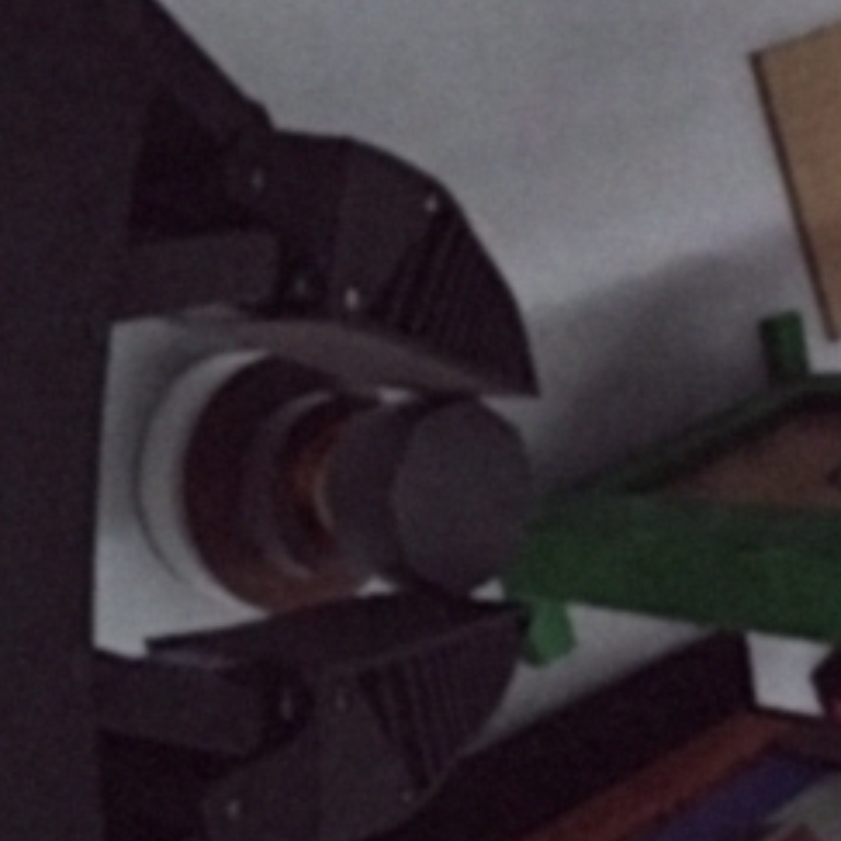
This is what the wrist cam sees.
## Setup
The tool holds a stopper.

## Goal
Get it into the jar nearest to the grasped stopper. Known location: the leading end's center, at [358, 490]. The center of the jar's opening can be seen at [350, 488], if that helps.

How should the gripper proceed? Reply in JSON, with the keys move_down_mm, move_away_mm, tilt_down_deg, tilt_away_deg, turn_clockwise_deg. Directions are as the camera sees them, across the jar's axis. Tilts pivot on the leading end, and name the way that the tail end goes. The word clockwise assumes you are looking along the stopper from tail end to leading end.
{"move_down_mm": -0.2, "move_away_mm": 3.5, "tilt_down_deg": 2, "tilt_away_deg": -7, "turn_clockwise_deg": 0}
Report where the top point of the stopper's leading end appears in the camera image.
[362, 432]
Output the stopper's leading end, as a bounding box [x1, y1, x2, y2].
[312, 432, 401, 548]
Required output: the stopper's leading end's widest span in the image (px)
117 px
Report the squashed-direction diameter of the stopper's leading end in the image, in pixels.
88 px
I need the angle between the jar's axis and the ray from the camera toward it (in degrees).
30 degrees
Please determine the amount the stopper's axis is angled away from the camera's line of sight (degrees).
38 degrees
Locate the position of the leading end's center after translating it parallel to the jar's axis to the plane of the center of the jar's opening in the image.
[334, 488]
